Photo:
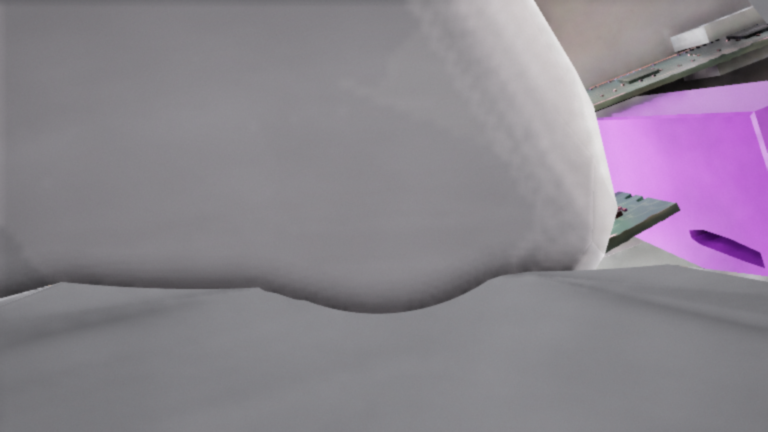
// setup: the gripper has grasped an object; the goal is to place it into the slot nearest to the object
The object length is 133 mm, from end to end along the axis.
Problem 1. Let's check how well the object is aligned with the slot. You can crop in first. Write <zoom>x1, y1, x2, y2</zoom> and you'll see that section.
<zoom>478, 10, 768, 300</zoom>
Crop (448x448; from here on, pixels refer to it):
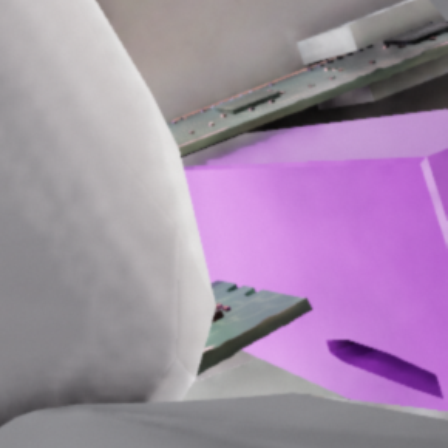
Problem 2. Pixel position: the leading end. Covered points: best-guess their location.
(260, 292)
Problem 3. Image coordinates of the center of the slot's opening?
(377, 362)
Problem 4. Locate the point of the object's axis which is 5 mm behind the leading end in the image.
(228, 310)
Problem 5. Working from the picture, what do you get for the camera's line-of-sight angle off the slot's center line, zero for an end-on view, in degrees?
70
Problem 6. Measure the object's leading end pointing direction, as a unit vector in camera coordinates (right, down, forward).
[0.87, -0.49, -0.03]
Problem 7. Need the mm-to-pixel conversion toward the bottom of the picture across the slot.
7.4
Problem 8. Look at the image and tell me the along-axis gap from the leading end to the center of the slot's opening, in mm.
11.9
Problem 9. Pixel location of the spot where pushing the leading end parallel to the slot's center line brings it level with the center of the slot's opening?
(342, 261)
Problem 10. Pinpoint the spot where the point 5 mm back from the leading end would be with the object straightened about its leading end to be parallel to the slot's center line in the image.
(225, 305)
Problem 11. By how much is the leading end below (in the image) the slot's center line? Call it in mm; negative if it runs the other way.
-14.6
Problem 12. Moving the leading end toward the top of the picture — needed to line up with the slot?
no
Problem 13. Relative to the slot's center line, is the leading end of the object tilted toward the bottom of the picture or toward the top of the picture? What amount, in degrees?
9° up
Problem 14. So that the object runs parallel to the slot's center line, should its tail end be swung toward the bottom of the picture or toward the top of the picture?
up
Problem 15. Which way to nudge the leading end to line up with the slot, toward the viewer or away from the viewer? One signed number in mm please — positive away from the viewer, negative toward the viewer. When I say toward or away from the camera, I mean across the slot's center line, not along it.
+3.5
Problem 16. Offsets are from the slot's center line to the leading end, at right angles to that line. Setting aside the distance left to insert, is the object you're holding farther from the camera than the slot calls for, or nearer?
Nearer
